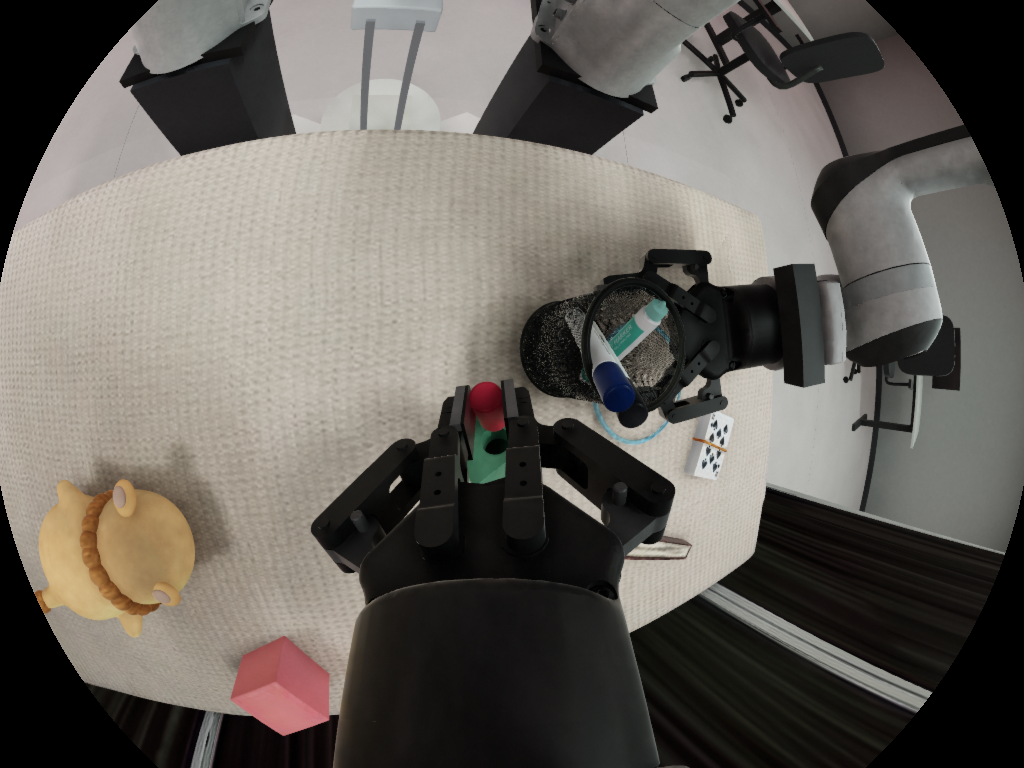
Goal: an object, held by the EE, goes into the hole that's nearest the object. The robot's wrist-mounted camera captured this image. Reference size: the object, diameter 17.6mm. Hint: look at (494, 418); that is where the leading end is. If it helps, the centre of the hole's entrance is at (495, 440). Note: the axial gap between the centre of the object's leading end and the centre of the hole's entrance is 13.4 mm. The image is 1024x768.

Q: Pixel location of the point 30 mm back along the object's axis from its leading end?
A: (486, 399)

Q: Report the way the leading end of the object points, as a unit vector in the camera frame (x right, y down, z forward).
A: [0.09, 0.42, 0.90]

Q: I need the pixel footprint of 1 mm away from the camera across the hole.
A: 1.5

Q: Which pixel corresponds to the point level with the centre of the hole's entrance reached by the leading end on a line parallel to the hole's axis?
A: (496, 427)

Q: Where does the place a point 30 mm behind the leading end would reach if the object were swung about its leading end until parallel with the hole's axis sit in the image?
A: (488, 395)

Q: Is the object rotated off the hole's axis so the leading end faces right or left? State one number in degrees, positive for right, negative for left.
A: +3

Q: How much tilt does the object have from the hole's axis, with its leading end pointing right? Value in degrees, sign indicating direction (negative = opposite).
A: +3

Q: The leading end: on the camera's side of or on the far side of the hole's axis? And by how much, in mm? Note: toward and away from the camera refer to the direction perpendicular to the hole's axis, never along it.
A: far side, 9 mm

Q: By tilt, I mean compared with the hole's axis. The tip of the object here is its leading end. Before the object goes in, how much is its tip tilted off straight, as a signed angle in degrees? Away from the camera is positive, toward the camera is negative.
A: +4°
